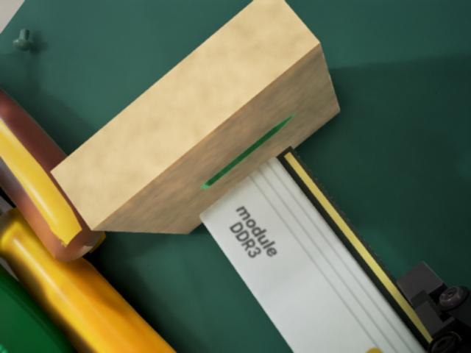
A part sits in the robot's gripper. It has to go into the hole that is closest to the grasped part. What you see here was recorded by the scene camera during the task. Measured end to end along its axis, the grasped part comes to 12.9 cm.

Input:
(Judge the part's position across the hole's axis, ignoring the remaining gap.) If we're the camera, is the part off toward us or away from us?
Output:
toward us

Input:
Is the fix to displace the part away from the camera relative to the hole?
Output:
Yes

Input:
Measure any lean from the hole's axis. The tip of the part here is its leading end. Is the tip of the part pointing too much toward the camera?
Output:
No

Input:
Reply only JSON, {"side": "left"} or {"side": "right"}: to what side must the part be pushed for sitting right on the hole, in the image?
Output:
{"side": "right"}

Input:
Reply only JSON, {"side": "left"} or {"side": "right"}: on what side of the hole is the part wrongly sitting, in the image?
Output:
{"side": "left"}

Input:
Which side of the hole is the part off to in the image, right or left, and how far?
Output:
Left, 6.0 mm
